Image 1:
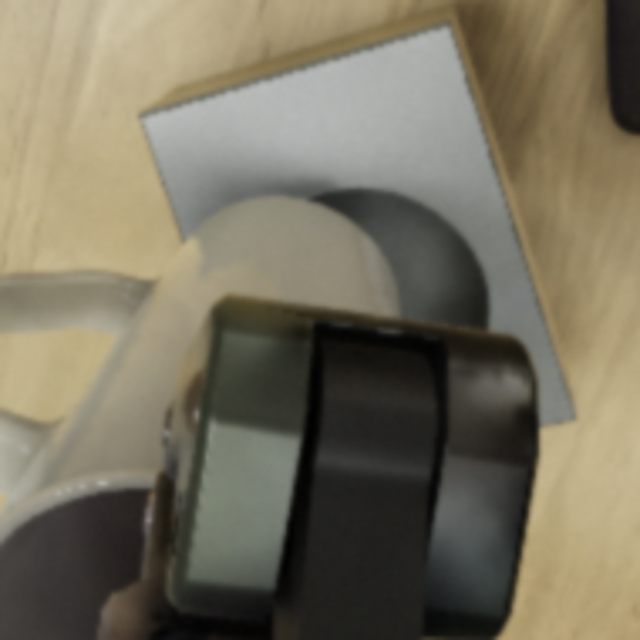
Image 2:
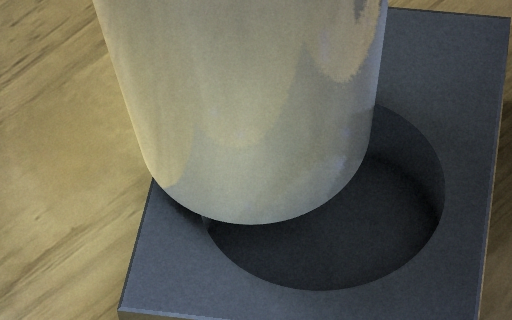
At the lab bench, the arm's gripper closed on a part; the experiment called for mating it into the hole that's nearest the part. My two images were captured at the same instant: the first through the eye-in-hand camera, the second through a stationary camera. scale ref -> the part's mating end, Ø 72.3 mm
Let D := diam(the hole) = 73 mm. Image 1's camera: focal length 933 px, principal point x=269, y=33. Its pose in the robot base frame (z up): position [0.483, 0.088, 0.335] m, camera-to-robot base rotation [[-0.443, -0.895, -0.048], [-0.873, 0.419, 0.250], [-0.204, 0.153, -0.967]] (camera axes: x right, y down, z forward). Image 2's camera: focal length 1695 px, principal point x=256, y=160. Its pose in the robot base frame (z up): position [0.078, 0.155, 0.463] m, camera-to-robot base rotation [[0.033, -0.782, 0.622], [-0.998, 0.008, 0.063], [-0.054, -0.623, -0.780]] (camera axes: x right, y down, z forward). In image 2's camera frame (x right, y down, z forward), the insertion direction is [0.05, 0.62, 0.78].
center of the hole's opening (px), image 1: x=367, y=303
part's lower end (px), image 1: x=283, y=299
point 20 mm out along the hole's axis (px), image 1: x=360, y=333
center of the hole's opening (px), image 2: x=321, y=188
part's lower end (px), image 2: x=254, y=128
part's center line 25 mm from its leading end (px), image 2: x=250, y=79
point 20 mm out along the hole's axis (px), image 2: x=319, y=145
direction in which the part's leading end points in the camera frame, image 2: [0.05, 0.54, 0.84]
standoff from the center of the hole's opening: 0.0109 m
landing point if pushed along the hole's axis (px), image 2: x=256, y=151
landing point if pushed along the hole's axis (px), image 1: x=290, y=284
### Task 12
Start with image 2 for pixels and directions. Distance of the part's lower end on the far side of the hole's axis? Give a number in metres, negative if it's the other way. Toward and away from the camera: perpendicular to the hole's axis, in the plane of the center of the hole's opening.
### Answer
0.0155
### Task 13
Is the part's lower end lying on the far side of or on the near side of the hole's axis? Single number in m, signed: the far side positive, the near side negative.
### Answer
0.0155
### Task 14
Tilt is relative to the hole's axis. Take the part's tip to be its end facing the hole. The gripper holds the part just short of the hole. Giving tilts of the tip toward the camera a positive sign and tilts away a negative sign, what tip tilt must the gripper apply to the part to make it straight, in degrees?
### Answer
+6.0°
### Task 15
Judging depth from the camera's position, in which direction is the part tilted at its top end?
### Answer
Toward the camera's position
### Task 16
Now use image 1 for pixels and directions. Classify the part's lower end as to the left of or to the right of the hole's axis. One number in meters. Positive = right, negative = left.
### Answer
-0.0239
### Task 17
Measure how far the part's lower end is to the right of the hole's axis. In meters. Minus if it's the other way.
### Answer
-0.0239
